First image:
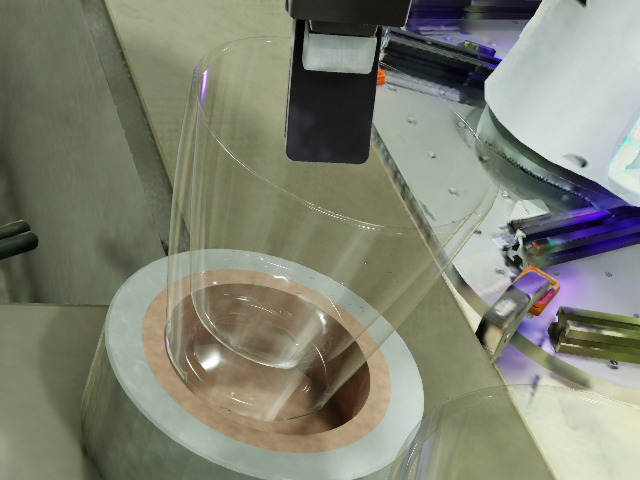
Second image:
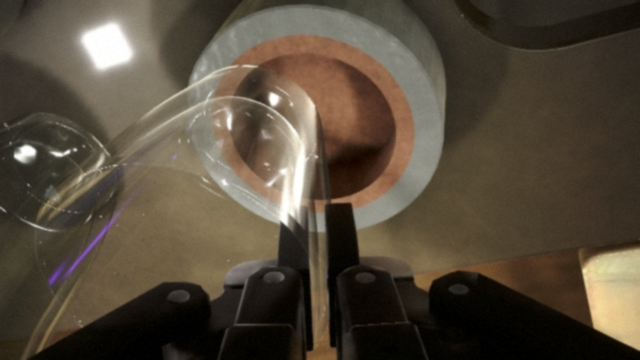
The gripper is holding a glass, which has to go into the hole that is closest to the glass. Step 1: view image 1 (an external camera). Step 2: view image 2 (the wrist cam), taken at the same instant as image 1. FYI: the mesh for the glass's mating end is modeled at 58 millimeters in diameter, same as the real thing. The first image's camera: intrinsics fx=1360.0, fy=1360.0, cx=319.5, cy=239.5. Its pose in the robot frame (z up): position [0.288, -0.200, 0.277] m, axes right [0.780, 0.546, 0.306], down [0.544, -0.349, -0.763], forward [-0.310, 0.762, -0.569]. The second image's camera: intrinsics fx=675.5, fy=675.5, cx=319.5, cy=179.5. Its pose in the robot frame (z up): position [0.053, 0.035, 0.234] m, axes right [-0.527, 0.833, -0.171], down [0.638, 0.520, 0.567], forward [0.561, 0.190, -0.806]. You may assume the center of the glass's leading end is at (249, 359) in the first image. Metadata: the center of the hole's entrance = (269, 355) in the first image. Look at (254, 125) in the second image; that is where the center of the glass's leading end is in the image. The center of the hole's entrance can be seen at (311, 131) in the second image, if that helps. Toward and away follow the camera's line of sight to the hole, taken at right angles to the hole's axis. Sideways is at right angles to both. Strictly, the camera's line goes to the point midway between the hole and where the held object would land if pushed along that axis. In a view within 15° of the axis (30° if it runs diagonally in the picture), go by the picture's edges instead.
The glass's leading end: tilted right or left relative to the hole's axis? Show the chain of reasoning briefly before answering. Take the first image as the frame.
Leading end at (249, 359)
50 mm back along its center line: (314, 213)
If it were straight, that would be at (306, 211)
The difference has a component of 7.5 px right
At about 4.14 px/mm, that's 7.5 / 4.14 = 1.8 mm
Its tail end leans asin(1.8 / 50) = 2° that way, so its leading end points left
So: Left
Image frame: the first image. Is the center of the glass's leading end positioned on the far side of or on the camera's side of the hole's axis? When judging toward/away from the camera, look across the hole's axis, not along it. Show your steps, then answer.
The first image: leading end at (249, 359), hole at (269, 355)
The second image: leading end at (254, 125), hole at (311, 131)
Let g be the gap along the axis, d the offset away from the first image's camera, and s the offset to the right in the first image
s ≈ -4.5 mm
In the first image it looks -2.9 mm out along the axis: 0.77 g + 0.64 d = -2.9
In the second image it looks -18.5 mm across the axis (right is positive): 0.99 d + 0.13 s = -18.5
Solving: g = 11.3 mm, d = -18.1 mm
So: Camera's side
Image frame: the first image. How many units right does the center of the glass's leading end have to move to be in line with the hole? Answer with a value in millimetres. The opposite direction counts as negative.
4.5
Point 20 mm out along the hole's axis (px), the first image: (290, 302)
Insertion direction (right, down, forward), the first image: [-0.31, 0.76, 0.57]
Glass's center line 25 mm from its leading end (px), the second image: (234, 169)
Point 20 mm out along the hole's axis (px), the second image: (300, 162)
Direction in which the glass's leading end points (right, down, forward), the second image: [0.17, -0.60, 0.78]
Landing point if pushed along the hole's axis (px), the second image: (262, 109)
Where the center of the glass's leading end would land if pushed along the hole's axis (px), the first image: (237, 389)
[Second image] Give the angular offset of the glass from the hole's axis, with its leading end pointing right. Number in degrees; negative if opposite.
-1
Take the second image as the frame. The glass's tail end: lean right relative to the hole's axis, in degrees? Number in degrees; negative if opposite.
1
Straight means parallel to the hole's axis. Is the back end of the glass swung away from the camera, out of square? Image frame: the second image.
Yes
